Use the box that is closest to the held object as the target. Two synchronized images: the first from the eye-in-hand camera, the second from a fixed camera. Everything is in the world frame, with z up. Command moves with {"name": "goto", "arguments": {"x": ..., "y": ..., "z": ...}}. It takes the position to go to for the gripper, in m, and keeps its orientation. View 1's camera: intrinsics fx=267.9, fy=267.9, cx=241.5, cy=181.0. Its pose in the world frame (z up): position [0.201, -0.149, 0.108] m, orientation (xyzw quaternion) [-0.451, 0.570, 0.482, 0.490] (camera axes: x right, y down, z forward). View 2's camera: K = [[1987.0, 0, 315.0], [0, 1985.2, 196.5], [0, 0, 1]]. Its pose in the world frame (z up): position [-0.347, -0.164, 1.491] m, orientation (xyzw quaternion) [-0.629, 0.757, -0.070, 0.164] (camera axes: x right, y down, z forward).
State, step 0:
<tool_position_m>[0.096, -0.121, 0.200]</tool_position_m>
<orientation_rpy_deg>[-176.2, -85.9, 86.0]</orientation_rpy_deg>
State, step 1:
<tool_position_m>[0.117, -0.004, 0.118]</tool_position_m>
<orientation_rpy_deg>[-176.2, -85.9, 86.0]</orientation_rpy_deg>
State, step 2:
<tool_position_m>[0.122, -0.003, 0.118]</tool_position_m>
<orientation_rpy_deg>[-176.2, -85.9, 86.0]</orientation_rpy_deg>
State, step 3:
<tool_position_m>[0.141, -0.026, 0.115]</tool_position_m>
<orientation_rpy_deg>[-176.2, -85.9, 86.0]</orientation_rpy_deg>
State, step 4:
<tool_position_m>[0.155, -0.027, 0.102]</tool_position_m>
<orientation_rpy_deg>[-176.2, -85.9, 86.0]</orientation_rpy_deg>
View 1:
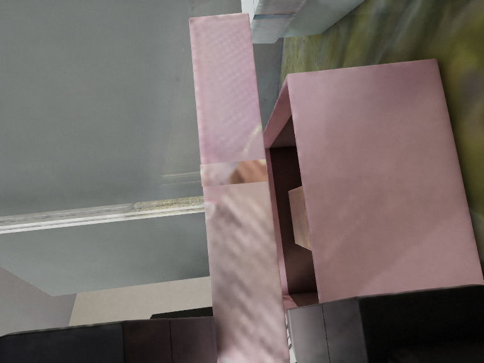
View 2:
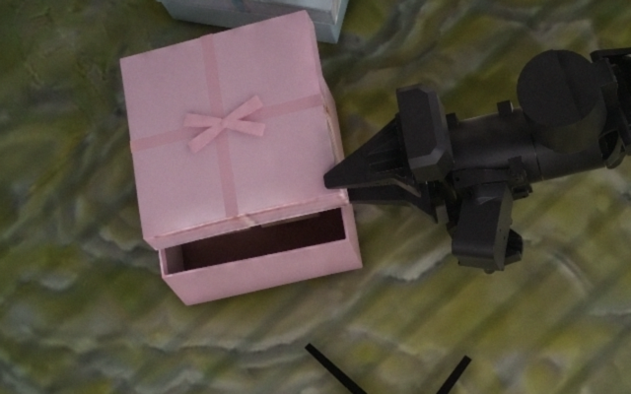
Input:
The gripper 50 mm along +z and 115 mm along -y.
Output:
{"name": "goto", "arguments": {"x": 0.155, "y": -0.142, "z": 0.152}}
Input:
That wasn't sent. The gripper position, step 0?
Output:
[0.096, -0.121, 0.200]
